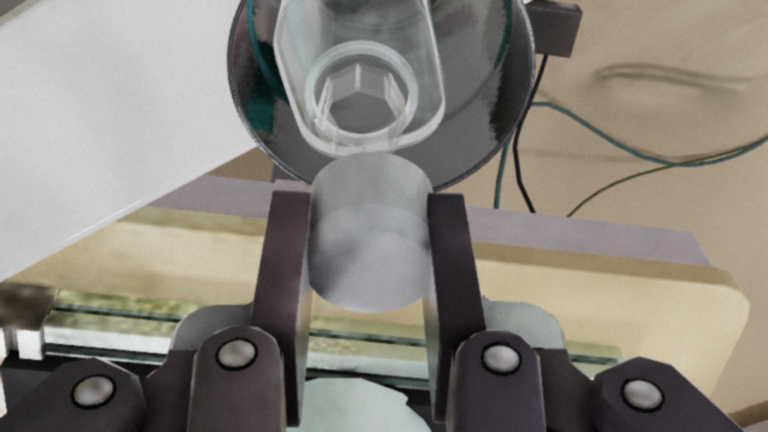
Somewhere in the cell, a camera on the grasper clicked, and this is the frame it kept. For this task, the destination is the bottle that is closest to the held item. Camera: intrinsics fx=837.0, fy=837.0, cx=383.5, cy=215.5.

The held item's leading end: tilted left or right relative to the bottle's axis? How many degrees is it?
0°
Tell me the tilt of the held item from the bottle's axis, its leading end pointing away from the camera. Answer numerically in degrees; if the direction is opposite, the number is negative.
-12
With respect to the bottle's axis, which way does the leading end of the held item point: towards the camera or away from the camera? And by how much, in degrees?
towards, 12°
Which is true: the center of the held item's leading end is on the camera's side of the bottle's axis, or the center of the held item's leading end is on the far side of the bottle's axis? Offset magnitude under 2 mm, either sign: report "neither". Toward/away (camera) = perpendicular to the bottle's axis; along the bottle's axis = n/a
far side
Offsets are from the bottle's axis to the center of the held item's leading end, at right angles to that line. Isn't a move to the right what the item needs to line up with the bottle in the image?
No
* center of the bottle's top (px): (360, 126)
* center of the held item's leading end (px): (371, 195)
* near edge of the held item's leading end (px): (372, 150)
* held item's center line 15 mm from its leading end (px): (371, 256)
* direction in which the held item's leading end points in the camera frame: [-0.01, -0.73, 0.68]
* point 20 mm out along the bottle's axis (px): (360, 179)
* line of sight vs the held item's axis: 46°
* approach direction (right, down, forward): [-0.02, -0.57, 0.82]
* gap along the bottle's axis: 17 mm
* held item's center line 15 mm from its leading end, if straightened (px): (372, 243)
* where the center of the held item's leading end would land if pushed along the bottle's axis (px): (371, 151)
